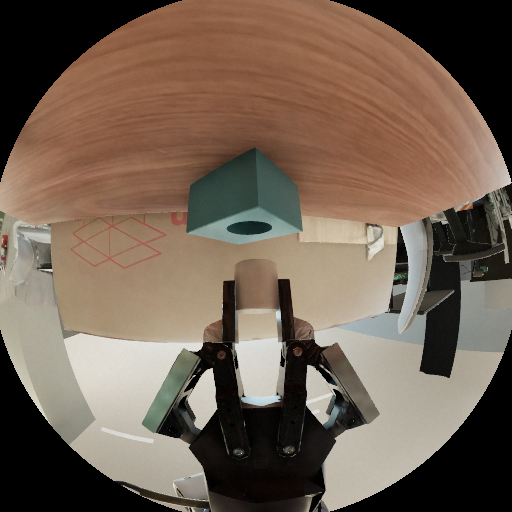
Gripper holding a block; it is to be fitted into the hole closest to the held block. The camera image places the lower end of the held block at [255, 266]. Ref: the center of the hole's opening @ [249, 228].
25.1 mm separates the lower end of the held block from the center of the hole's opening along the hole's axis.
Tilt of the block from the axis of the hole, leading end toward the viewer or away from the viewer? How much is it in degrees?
Away, 15.0°
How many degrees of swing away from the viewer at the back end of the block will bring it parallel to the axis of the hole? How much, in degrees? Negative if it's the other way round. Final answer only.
+15.0
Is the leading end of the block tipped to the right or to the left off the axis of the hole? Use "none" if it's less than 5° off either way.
none
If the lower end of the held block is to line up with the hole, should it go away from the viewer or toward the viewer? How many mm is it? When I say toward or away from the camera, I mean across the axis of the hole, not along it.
Unclear from this view: probably between 10 mm toward and 0 mm. I'd look again from closer, or from another side.
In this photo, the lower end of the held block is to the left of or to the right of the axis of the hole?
Right
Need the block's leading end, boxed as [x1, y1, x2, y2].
[234, 258, 277, 273]
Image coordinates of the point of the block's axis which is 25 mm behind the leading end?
[257, 304]
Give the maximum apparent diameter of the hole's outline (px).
46 px
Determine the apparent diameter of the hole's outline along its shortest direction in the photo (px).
14 px
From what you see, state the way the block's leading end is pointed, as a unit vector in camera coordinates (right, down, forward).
[-0.03, -0.92, 0.40]
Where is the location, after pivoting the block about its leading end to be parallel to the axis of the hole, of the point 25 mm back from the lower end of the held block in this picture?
[257, 304]
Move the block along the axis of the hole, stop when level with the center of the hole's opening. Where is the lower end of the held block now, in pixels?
[254, 230]
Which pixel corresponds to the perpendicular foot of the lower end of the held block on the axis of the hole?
[250, 266]
